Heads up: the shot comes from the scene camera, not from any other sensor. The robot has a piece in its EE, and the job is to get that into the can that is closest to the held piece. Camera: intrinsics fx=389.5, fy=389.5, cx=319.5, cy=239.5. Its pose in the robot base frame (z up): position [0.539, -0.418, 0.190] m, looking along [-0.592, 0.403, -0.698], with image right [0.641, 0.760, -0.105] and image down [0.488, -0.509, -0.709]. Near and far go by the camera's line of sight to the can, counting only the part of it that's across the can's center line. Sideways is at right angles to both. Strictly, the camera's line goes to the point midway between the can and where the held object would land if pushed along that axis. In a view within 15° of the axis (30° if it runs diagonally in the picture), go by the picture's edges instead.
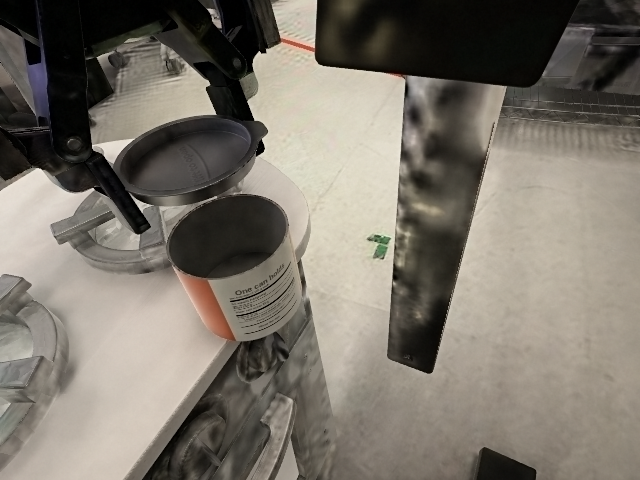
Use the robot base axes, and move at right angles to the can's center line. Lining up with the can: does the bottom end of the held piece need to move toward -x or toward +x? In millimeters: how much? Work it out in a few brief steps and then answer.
Move to the right ≈ 4.3 mm, along [0.28, 0.96, 0.00]
Move further from the camera ≈ -10.0 mm, along [-0.96, 0.28, 0.00]
x: 4.3 × 0.28 + -10.0 × -0.96 = 10.8 mm
=> +x, 10.8 mm
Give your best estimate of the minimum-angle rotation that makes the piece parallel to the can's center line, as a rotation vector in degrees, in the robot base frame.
[0, -1, 0]
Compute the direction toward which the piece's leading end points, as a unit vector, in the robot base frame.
[-0.01, 0.00, -1.00]
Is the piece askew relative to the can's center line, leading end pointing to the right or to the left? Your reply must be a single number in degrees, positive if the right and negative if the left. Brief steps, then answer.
Leading end at (192, 164)
10 mm back along its center line: (185, 146)
If it were straight, that would be at (185, 146)
The difference has a component of 0.1 px to the right
At about 2.28 px/mm, that's 0.1 / 2.28 = 0.0 mm
Its top leans asin(0.0 / 10) = 0° that way
=> 0
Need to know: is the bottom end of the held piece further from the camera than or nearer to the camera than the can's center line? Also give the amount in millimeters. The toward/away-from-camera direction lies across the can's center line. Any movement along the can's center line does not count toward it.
Further, 10.0 mm
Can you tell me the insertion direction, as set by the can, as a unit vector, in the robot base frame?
[0.00, 0.00, -1.00]
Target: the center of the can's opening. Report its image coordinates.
(228, 232)
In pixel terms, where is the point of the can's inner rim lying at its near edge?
(243, 272)
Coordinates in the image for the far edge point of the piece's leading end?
(182, 136)
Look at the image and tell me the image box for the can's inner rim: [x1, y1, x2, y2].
[168, 196, 286, 278]
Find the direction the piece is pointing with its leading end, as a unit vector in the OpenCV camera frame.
[0.10, 0.70, 0.71]
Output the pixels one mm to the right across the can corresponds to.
2.0
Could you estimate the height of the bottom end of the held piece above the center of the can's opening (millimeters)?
38.1 mm
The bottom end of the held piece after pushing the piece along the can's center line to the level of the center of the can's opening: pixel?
(216, 224)
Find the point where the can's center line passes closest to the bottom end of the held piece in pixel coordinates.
(205, 172)
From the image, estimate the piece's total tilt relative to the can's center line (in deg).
1°
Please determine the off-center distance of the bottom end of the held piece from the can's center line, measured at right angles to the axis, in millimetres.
10.9 mm
